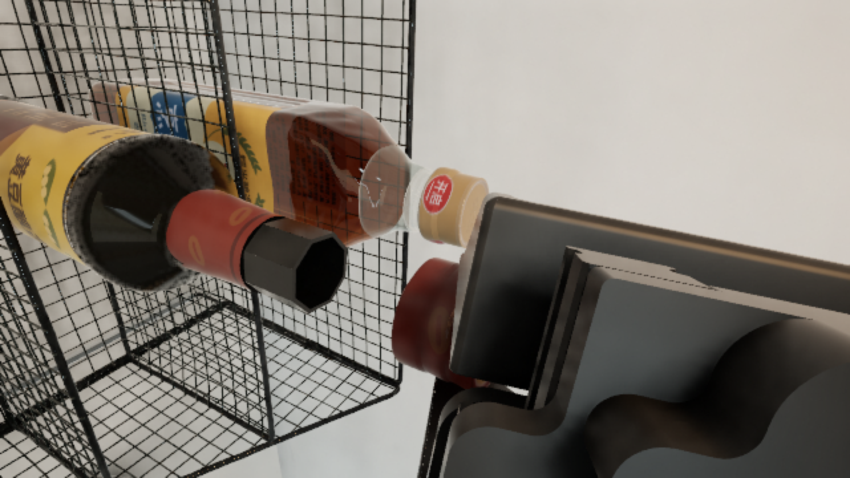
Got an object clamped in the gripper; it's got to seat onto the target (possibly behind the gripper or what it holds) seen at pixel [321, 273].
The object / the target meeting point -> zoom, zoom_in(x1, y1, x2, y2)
zoom_in(240, 180, 500, 440)
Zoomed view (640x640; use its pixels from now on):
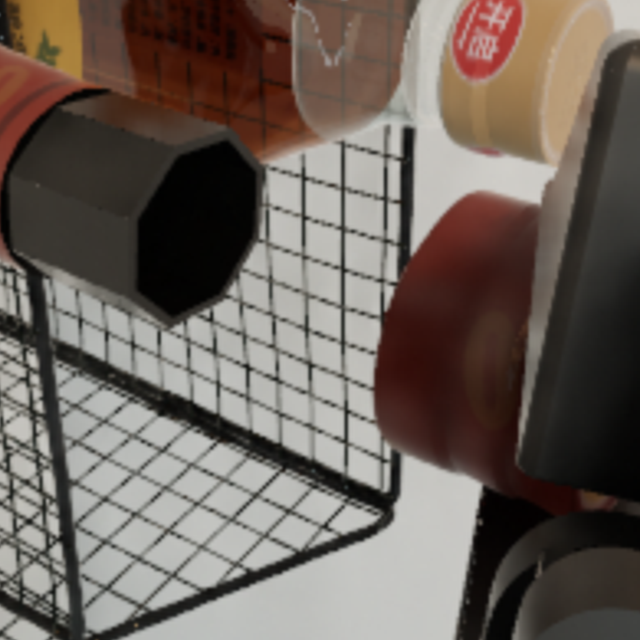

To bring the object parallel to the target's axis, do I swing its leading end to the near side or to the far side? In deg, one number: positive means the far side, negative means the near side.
-1

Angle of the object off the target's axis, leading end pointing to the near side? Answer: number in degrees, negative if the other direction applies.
-1

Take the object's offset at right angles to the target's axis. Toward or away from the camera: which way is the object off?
Away from the camera

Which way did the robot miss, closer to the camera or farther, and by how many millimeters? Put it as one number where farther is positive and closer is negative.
+2.4 mm
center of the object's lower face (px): [439, 316]
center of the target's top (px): [201, 228]
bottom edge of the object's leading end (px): [392, 447]
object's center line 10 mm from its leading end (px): [515, 344]
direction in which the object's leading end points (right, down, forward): [-0.86, -0.24, 0.44]
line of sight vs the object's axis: 66°
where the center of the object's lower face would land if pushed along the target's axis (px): [211, 233]
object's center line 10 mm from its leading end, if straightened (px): [516, 344]
